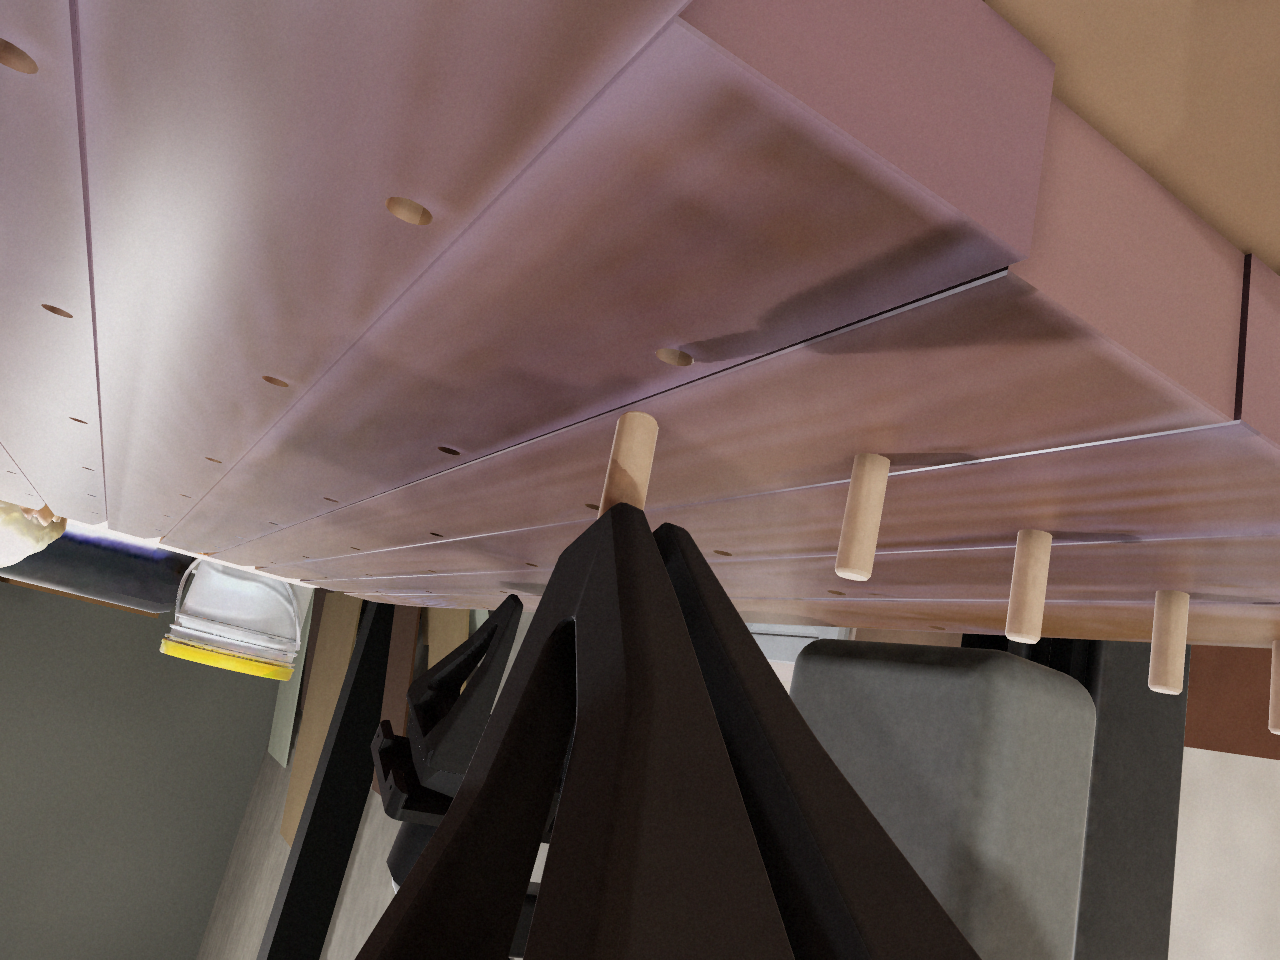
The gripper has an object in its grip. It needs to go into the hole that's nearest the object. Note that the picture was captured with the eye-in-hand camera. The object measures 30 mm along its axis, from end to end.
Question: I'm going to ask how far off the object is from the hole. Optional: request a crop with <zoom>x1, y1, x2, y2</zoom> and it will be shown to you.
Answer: <zoom>550, 300, 790, 540</zoom>
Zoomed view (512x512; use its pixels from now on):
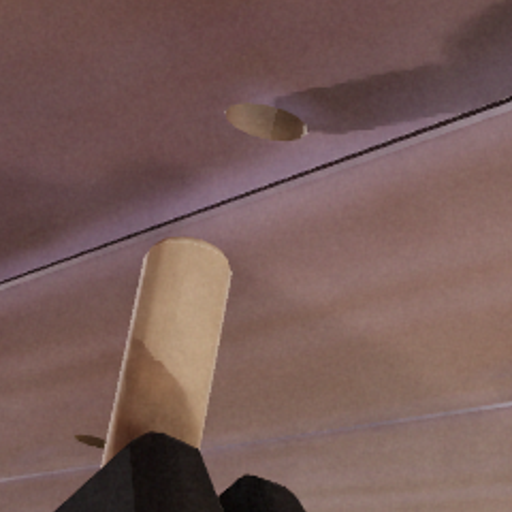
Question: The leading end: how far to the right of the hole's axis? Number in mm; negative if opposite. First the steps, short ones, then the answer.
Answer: Leading end at (189, 255), hole at (266, 122)
Gap along the axis ≈ 9.2 mm
Pushed straight in, it lands at (222, 125)
Its miss has a component of 42.0 px to the left
Scale that way ≈ 15.45 px/mm
Offset = 42.0 / 15.45 = 2.7 mm
Answer: -2.7
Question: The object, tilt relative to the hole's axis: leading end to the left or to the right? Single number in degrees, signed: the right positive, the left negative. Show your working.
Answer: Leading end at (189, 255)
10 mm back along its center line: (162, 394)
If it were straight, that would be at (153, 402)
The difference has a component of 7.7 px to the right
At about 16.05 px/mm, that's 7.7 / 16.05 = 0.5 mm
Its back end leans asin(0.5 / 10) = 3° that way, so its leading end points to the left
Answer: -3
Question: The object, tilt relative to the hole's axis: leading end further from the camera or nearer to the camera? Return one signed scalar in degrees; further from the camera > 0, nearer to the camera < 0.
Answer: 11
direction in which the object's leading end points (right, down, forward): [0.17, -0.89, 0.43]
